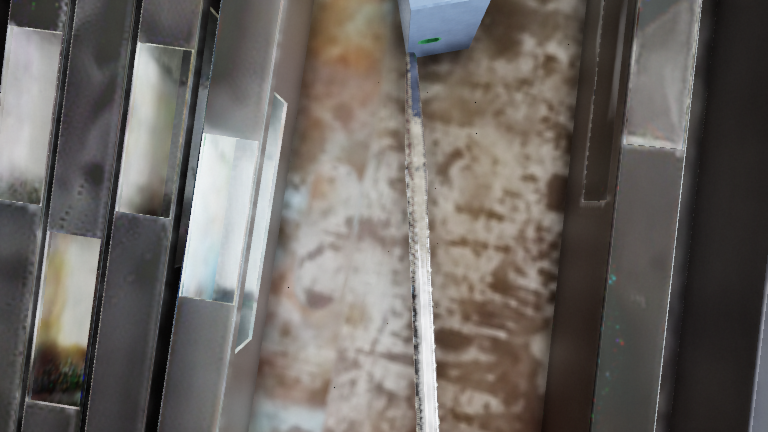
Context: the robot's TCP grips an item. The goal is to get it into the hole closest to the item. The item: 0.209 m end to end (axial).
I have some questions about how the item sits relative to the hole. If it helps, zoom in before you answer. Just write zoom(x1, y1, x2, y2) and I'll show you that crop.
zoom(370, 20, 480, 130)
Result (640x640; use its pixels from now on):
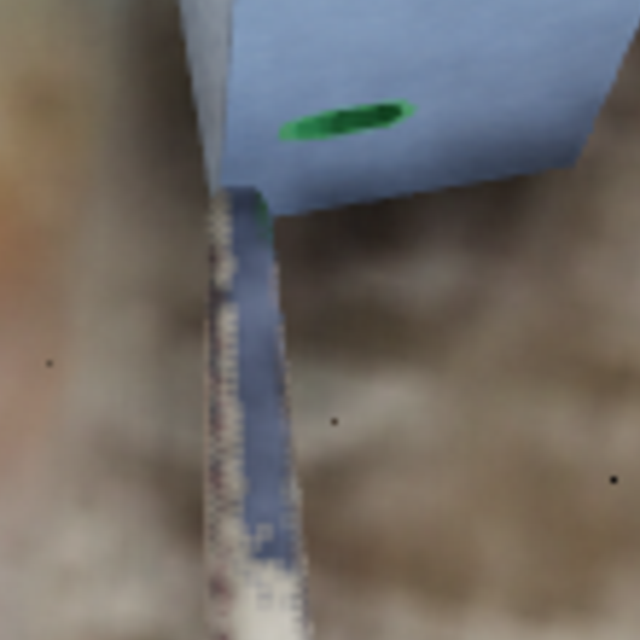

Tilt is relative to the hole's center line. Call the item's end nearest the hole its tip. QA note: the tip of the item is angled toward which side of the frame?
Right

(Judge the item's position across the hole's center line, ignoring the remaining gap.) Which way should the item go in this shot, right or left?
It should go right.

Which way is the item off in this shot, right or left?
It's off to the left.

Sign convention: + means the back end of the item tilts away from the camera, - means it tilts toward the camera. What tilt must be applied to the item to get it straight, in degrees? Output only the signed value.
+21
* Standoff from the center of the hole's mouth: 2.3 mm
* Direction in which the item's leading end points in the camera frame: [-0.02, -0.94, 0.34]
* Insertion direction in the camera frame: [-0.16, -0.99, -0.01]
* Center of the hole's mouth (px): (348, 121)
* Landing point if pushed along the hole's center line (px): (232, 153)
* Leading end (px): (238, 191)
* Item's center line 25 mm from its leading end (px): (255, 557)
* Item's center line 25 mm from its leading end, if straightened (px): (305, 608)
